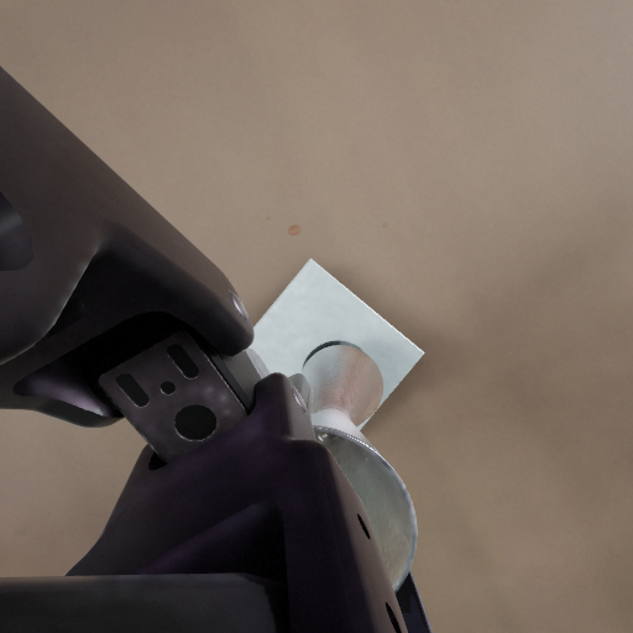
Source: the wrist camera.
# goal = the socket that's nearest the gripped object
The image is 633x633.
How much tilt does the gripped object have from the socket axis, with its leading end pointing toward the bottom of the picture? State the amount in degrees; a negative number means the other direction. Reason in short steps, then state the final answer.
Leading end at (341, 386)
50 mm back along its center line: (332, 421)
If it were straight, that would be at (349, 412)
The difference has a component of 9.8 px toward the bottom of the picture
At about 2.6 px/mm, that's 9.8 / 2.6 = 3.8 mm
Its back end leans asin(3.8 / 50) = 4° that way, so its leading end points toward the top of the picture
Final answer: -4
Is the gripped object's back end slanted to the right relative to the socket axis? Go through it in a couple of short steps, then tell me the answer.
Leading end at (341, 386)
50 mm back along its center line: (332, 421)
If it were straight, that would be at (349, 412)
The difference has a component of 16.3 px to the left
At about 2.62 px/mm, that's 16.3 / 2.62 = 6.2 mm
Its back end leans asin(6.2 / 50) = 7° that way, so its leading end points to the right
Final answer: no
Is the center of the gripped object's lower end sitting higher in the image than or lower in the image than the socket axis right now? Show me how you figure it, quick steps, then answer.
Leading end at (341, 386), socket at (337, 377)
Gap along the axis ≈ 35.1 mm
Pushed straight in, it lands at (337, 374)
Its miss has a component of 2.9 px toward the top of the picture
Scale that way ≈ 1.69 px/mm
Offset = 2.9 / 1.69 = 1.7 mm
Final answer: higher
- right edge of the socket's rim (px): (374, 377)
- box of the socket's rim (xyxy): [301, 340, 374, 413]
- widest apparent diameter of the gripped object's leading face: 84 px
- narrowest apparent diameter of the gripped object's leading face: 81 px
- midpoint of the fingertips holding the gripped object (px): (319, 479)
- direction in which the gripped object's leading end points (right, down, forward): [0.12, -0.10, 0.99]
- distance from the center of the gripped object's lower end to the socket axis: 1.8 mm
